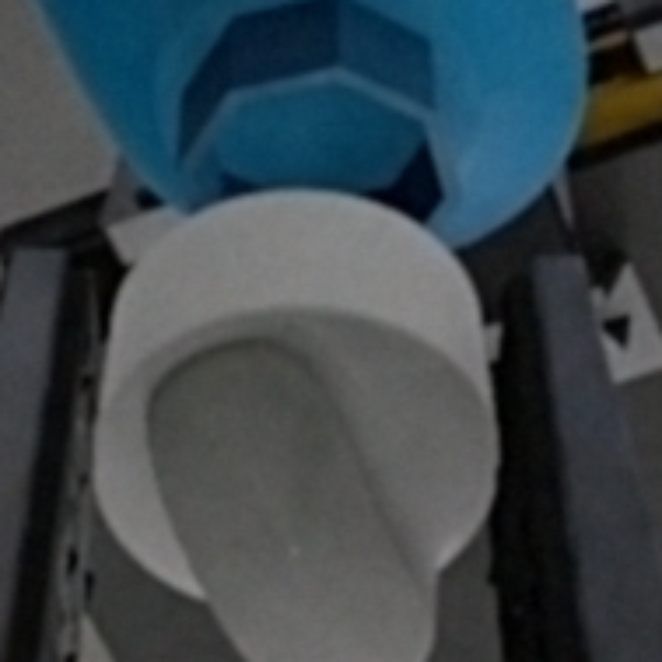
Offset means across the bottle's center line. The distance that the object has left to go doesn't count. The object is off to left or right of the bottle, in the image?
Left
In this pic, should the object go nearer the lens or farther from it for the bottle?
Nearer
